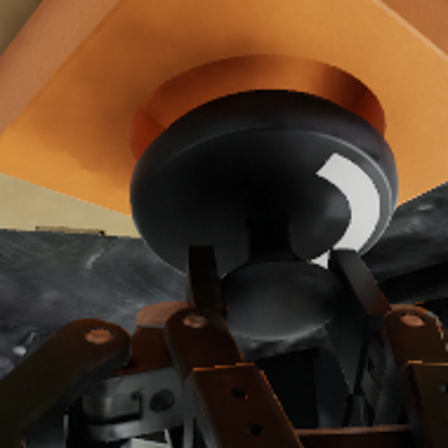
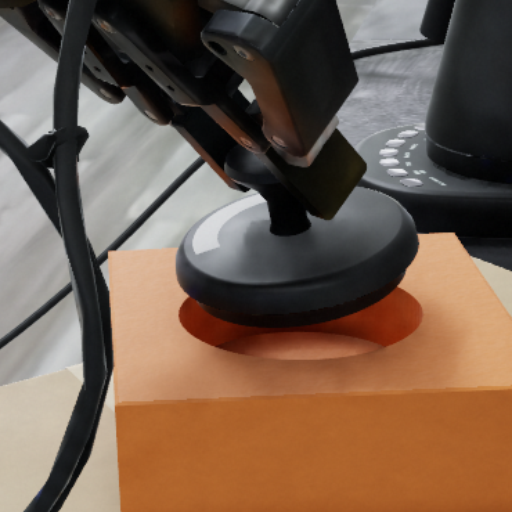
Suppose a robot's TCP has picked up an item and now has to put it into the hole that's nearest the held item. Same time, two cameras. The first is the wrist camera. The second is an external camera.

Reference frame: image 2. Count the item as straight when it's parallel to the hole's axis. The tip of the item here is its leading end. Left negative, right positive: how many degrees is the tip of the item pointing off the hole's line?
7°
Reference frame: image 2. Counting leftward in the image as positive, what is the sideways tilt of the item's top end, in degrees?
7°
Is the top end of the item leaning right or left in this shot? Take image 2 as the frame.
Left.
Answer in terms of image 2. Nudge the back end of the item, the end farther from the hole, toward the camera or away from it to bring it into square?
Away from it
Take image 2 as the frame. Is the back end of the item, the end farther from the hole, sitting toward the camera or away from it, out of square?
Toward the camera
